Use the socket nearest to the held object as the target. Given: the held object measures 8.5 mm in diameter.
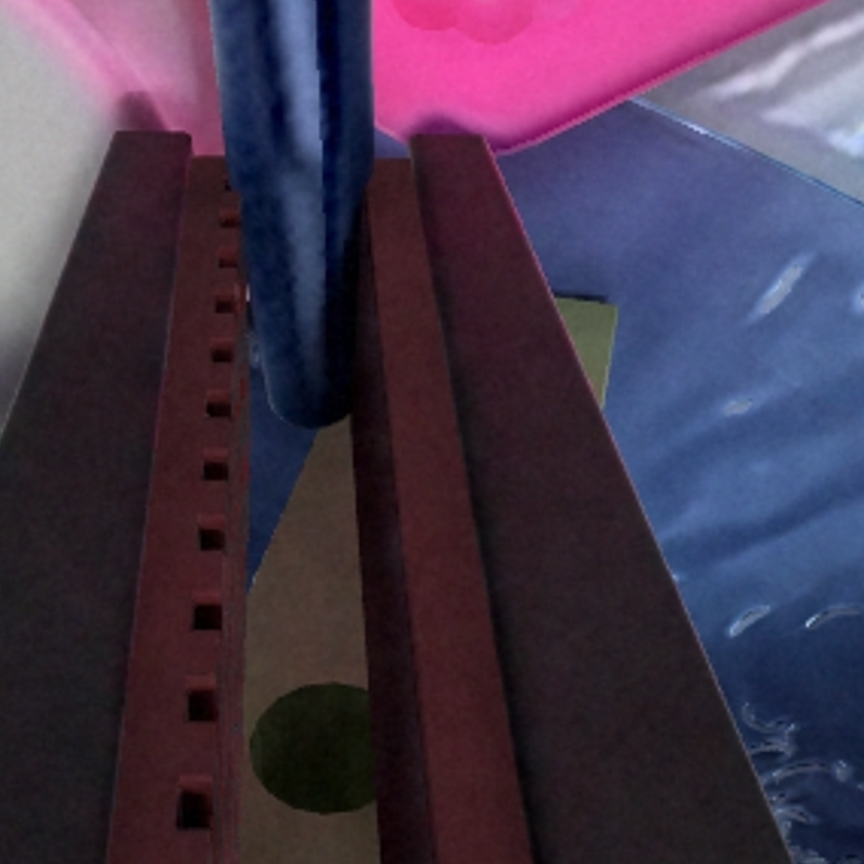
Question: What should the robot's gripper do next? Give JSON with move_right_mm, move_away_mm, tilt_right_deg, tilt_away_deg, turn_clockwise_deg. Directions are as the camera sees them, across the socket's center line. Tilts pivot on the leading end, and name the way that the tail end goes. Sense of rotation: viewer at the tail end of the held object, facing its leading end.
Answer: {"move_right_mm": 0.5, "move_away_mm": -4.4, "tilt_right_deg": 1, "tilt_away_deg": 8, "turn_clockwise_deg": 0}
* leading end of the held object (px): (314, 405)
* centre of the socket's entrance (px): (329, 745)
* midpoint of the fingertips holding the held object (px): (301, 323)
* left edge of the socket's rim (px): (248, 747)
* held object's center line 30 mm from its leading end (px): (290, 5)
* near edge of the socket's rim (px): (331, 814)
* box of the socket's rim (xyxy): [250, 683, 408, 813]
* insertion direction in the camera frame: [0.00, 0.78, 0.63]
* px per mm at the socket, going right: 12.0
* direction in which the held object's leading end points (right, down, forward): [0.02, 0.68, 0.73]
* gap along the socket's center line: 32.4 mm
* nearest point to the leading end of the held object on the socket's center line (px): (322, 445)
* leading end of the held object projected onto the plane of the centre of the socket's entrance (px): (322, 702)
